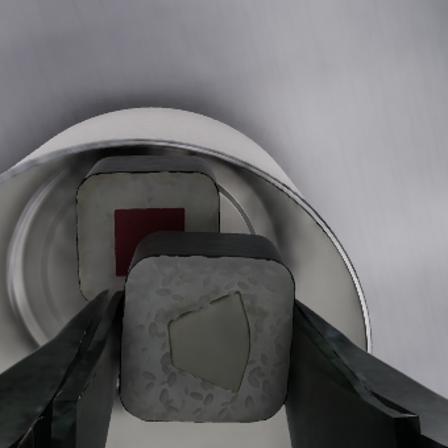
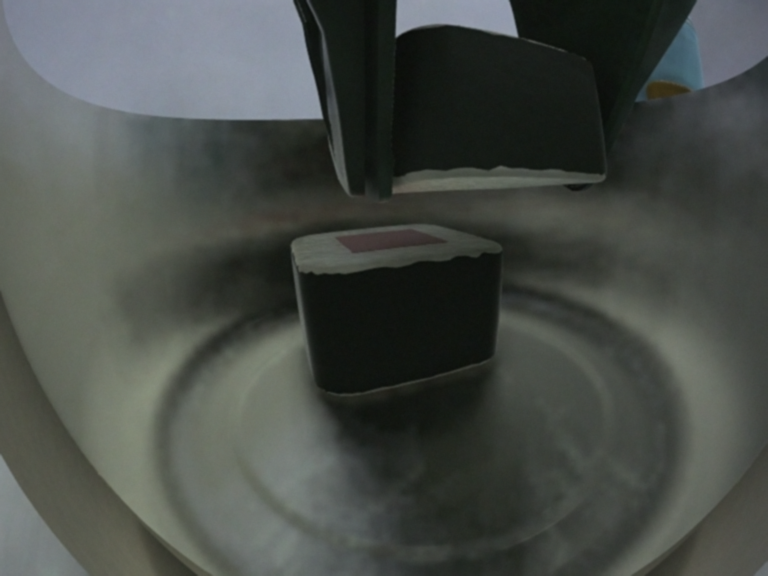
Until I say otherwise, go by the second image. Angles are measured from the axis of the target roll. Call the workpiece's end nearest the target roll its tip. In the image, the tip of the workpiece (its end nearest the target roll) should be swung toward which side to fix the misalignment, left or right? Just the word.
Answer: left

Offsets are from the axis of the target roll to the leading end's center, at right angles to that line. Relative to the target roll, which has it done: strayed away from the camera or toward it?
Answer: toward

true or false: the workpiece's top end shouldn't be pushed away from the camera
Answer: true

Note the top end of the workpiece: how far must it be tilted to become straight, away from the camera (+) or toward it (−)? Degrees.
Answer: -5°

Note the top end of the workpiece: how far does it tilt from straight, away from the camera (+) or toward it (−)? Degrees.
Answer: 5°

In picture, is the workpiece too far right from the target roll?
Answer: Yes
